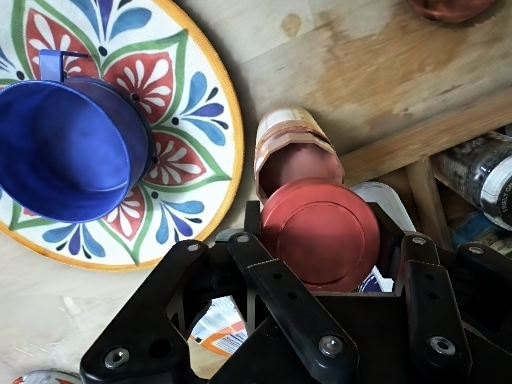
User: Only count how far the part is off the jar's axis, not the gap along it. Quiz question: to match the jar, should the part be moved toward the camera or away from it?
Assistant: Toward it
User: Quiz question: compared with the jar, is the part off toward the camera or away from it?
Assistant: Away from it
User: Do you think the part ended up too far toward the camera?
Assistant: No
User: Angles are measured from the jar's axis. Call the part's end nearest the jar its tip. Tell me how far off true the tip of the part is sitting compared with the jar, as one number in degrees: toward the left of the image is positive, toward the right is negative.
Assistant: 5.4°
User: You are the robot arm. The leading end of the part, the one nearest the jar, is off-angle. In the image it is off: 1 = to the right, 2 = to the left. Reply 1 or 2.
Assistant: 2
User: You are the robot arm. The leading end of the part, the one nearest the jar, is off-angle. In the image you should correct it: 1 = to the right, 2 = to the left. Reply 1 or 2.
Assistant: 1
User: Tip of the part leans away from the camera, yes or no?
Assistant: Yes
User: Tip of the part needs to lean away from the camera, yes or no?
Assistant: No
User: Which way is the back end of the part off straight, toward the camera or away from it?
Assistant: Toward the camera, by 12.6°.
